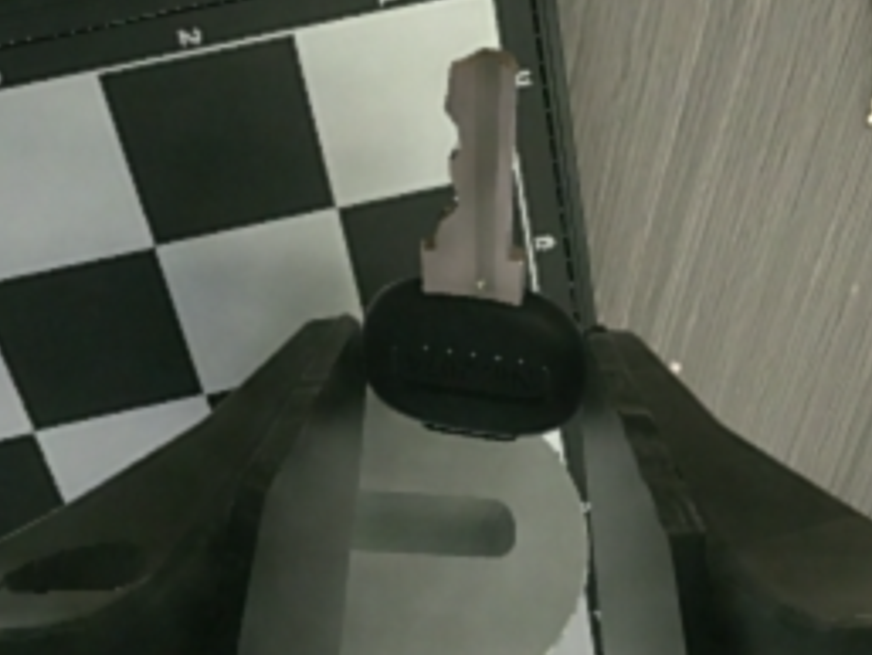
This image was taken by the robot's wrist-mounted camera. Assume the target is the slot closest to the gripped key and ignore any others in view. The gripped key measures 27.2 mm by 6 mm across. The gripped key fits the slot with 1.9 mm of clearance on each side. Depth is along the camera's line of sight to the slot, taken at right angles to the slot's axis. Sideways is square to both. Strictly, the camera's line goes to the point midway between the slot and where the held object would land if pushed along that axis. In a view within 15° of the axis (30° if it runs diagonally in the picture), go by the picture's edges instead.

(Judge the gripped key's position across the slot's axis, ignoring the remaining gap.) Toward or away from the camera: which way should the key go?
Toward the camera
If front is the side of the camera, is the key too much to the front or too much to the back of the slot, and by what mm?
Too much to the back, 0.9 mm.
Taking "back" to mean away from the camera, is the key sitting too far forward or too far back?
too far back
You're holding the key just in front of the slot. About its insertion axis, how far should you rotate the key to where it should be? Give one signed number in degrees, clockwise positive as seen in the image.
-12°
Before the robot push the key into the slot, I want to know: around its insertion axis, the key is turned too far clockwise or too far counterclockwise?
Too far clockwise
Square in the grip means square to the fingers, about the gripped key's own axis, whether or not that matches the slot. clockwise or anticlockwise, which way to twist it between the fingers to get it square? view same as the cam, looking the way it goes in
anticlockwise
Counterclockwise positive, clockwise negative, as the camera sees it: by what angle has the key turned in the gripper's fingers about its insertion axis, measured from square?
-9°
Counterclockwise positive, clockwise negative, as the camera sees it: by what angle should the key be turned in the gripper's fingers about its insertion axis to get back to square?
9°
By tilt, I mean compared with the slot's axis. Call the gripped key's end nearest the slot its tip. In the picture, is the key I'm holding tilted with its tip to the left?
No
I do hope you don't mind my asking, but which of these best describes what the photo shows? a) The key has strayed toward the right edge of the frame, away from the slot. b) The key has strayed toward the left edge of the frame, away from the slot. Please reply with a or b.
a
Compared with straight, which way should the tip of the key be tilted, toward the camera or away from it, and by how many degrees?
Toward the camera, 5°
